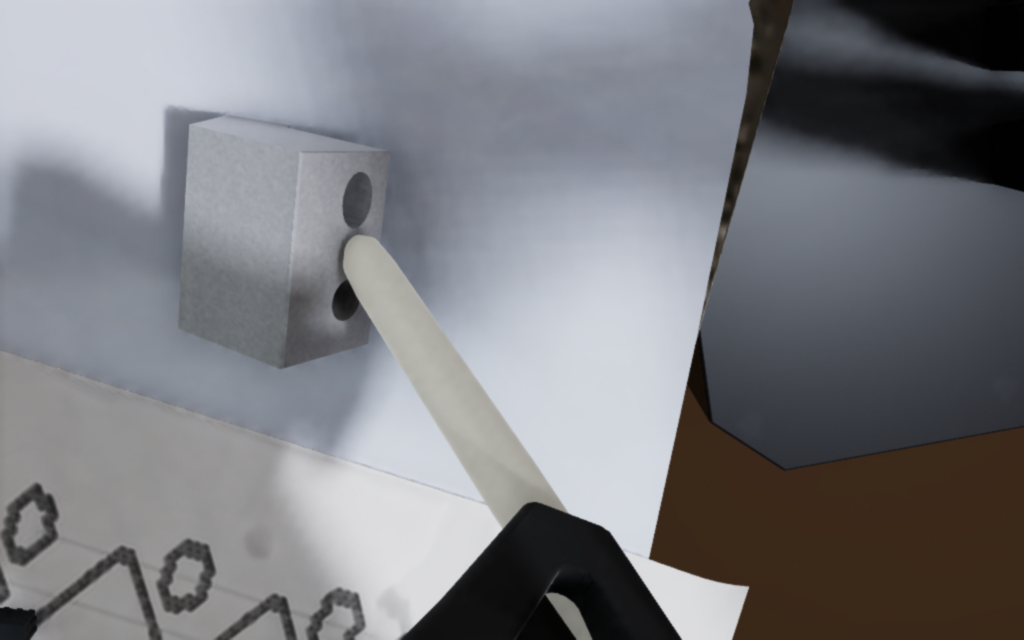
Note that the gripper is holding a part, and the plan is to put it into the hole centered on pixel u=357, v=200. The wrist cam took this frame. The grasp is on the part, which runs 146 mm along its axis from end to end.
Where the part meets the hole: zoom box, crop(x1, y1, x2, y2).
crop(290, 100, 550, 360)
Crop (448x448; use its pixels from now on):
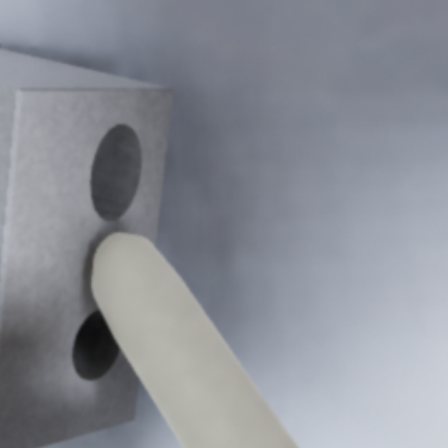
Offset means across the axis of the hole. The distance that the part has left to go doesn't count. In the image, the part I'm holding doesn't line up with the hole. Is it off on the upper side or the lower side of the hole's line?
lower
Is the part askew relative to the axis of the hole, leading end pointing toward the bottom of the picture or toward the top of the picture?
up
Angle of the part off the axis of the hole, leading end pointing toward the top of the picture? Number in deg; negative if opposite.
24
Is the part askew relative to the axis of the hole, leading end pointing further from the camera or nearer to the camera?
further
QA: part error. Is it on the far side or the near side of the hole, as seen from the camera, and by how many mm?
Far side, 1.0 mm
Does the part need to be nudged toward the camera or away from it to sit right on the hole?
Toward it
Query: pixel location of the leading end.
(112, 254)
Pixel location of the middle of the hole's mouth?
(116, 172)
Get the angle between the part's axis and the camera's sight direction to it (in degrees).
40°
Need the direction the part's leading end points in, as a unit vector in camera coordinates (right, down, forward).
[-0.47, -0.59, 0.65]
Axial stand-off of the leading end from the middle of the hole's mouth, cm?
0.21 cm
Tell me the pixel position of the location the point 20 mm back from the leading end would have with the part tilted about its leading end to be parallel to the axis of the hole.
(235, 291)
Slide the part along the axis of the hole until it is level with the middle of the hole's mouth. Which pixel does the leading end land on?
(100, 251)
